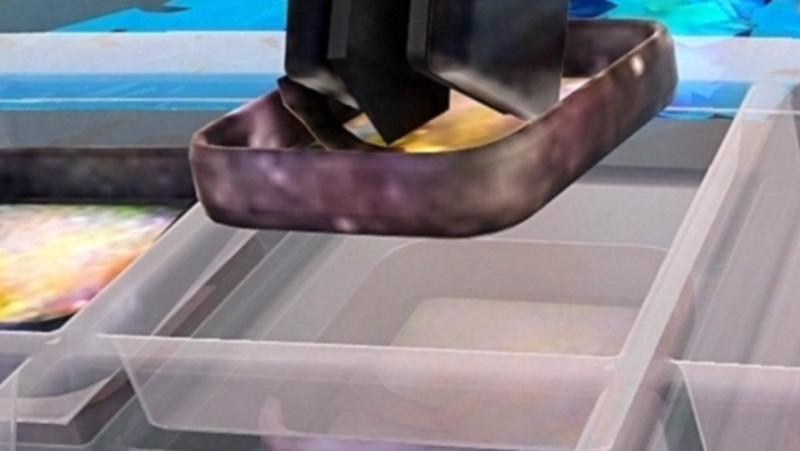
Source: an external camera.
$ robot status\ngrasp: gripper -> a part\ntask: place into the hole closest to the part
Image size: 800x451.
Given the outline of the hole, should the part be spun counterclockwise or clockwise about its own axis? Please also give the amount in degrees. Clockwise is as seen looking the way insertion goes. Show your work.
Across its leading end, its midline runs from (309, 153) to (613, 161)
Matched to the hole, that would run from (292, 165) to (625, 148)
So it's rolled about 11° clockwise
So: counterclockwise, 11°
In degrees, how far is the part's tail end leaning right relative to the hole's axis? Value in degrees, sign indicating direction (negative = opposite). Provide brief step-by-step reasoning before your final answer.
Leading end at (454, 157)
10 mm back along its center line: (439, 70)
If it were straight, that would be at (445, 71)
The difference has a component of 6.0 px left
At about 9.4 px/mm, that's 6.0 / 9.4 = 0.6 mm
Its tail end leans asin(0.6 / 10) = 3° that way, so its leading end points right
So: -3
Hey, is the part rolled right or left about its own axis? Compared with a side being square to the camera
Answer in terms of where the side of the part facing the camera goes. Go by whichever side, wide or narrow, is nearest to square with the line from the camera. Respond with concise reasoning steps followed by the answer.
Across its leading end, its midline runs from (309, 153) to (613, 161)
Square to the camera, that would run from (274, 190) to (629, 124)
So it's rolled about 35° left
So: left
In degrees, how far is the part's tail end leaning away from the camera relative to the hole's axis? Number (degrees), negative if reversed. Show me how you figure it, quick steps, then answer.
If it were straight, the part would be seen about 67° from end-on
It's seen about 72° from end-on
Its tail end leans 72 - 67 = 5° away from the camera, so its leading end points towards the camera
So: 5
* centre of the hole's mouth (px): (469, 191)
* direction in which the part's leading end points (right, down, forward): [0.13, 0.96, 0.25]
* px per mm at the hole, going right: 9.3
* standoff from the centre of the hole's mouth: 3.0 mm
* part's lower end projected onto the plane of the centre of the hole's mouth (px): (457, 182)
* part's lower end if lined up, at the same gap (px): (467, 165)
